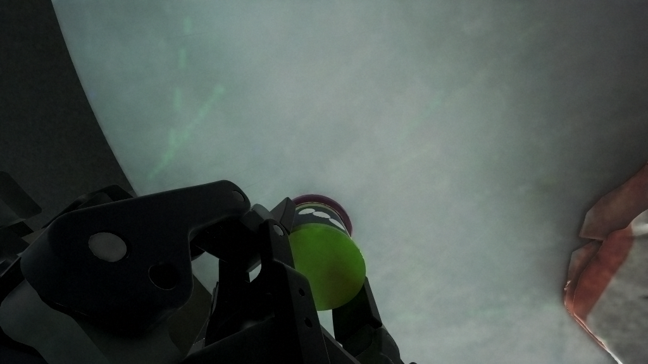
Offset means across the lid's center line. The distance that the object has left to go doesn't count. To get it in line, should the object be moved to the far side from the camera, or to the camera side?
To the far side from the camera, 4.5 mm.

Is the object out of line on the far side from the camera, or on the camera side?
On the camera side, 4.5 mm.

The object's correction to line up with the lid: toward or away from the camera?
Away

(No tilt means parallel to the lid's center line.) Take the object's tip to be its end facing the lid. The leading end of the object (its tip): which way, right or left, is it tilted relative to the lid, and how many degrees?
Left, 3°

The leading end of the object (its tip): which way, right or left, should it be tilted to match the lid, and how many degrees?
Right, 3°

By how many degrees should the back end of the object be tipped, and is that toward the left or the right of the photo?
3°, toward the left.
